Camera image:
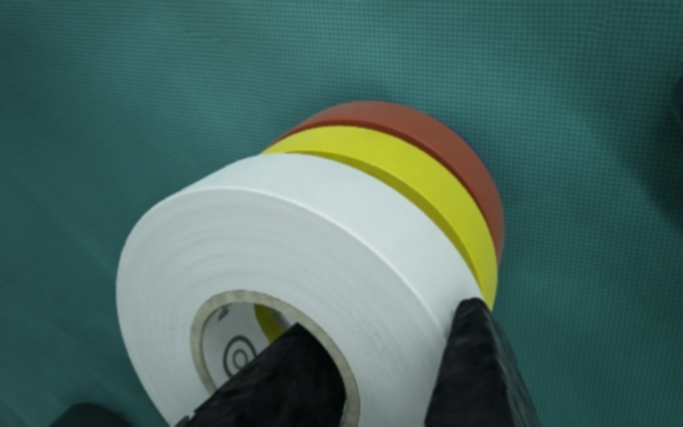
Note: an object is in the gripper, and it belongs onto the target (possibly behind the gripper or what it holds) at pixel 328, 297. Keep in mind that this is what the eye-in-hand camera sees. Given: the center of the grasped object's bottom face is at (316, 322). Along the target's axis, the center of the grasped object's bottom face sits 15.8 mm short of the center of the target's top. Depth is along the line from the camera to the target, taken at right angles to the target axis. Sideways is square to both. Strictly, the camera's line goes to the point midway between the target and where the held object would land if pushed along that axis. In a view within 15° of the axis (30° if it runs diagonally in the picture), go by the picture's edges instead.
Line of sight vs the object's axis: 45°
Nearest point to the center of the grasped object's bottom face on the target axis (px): (301, 335)
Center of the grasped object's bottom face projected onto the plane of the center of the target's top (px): (342, 285)
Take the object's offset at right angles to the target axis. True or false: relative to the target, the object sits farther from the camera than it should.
False
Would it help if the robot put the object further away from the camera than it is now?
Yes
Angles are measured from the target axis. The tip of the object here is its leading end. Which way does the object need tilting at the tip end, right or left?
Left
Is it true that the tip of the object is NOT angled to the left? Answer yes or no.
yes
